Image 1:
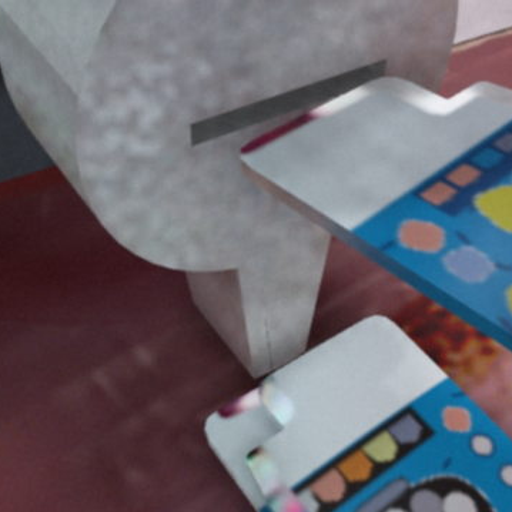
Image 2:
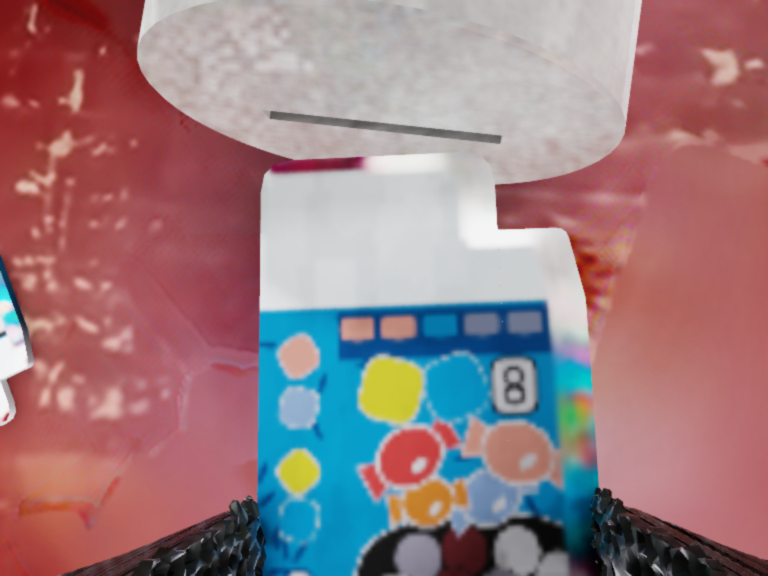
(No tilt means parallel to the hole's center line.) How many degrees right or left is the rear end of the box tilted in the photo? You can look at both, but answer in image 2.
9° right.
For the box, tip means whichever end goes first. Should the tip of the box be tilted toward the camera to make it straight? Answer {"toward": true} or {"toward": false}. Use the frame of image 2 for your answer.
{"toward": true}
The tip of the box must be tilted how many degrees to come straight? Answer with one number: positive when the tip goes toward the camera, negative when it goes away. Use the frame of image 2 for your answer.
+6°
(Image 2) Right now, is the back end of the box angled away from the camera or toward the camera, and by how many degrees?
Toward the camera, 6 degrees
